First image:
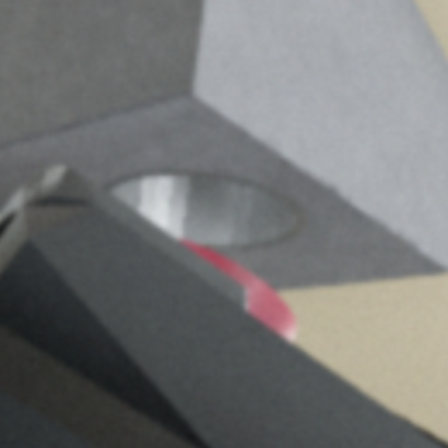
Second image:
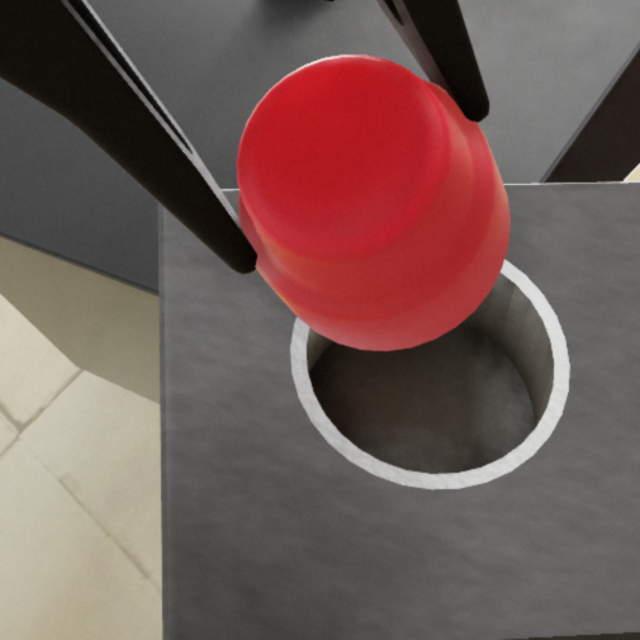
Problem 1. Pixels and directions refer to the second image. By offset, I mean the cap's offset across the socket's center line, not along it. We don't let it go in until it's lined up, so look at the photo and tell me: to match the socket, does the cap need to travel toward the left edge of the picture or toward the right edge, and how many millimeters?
Toward the right edge, 9.0 mm
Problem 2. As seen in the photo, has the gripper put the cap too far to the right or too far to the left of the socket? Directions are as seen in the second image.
It has put it too far to the left.
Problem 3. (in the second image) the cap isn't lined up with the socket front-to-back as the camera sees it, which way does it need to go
forward, toward the camera
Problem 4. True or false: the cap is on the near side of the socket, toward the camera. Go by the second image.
False
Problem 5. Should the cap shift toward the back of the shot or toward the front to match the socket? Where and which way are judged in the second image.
Toward the front
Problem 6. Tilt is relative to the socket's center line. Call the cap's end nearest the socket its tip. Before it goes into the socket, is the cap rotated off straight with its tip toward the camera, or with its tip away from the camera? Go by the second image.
It's rotated with its tip away from the camera.
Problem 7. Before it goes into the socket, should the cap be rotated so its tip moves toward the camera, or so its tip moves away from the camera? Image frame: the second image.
It should be rotated so its tip moves toward the camera.
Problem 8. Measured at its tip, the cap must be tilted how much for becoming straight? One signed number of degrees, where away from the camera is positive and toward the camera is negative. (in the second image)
-17°
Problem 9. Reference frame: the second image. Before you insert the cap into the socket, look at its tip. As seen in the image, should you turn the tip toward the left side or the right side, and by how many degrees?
The left side, 13 degrees
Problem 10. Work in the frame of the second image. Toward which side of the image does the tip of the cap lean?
Right
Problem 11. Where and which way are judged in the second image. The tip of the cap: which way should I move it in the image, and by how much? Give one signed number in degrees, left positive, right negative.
13°
